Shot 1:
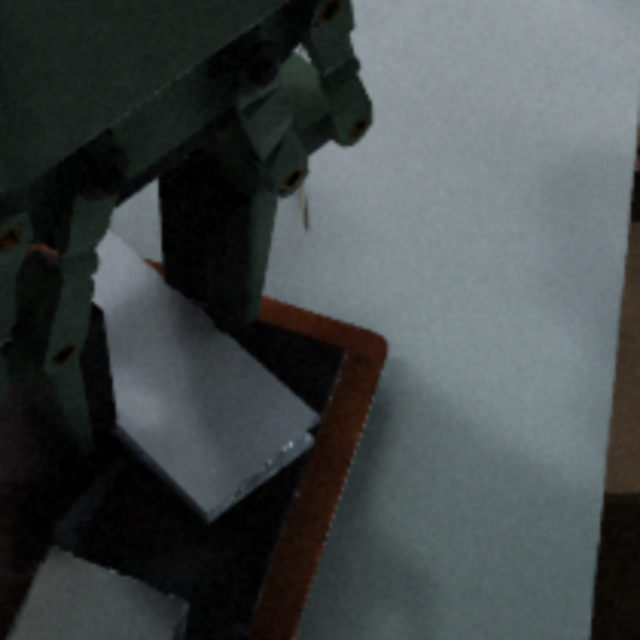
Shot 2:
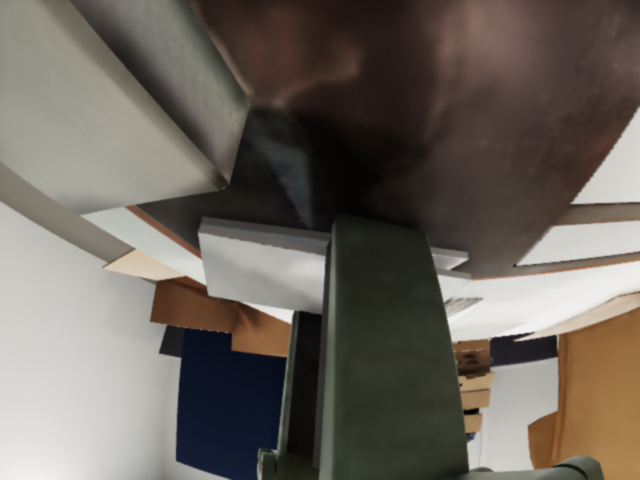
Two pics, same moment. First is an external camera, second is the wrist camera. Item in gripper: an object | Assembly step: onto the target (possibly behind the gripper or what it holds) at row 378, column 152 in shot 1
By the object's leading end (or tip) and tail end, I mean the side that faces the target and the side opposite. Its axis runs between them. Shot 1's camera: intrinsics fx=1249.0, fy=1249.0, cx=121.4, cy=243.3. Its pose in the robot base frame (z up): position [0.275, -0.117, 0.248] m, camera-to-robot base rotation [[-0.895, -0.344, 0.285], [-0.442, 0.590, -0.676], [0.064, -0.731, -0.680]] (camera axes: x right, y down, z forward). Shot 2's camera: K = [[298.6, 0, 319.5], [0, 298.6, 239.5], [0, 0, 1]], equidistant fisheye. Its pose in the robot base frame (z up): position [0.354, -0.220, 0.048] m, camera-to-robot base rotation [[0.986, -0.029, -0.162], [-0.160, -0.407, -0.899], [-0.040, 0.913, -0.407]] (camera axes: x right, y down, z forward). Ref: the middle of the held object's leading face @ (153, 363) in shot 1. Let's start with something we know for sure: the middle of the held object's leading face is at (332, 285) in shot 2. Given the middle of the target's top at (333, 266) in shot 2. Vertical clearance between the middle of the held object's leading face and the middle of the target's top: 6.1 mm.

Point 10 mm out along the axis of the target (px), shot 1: (155, 350)
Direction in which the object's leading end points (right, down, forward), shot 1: [0.07, 0.59, 0.81]
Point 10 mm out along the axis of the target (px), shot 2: (332, 298)
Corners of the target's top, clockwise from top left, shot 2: (199, 224), (470, 259), (413, 289), (214, 269)
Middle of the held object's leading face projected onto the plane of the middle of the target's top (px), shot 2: (332, 265)
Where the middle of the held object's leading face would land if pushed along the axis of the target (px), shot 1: (151, 380)

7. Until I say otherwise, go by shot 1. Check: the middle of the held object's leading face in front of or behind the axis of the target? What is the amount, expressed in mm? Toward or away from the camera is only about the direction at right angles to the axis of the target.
In front, 1 mm

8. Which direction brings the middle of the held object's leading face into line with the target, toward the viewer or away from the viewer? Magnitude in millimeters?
Away, 1 mm

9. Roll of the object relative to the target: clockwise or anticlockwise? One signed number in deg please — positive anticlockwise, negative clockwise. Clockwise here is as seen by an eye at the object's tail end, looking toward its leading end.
-1

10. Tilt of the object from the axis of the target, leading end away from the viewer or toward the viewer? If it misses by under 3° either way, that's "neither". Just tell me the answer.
Away

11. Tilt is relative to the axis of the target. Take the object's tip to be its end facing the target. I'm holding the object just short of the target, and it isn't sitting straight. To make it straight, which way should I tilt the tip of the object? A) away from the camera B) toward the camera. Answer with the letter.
B

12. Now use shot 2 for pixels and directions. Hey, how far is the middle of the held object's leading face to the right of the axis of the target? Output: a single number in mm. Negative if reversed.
0
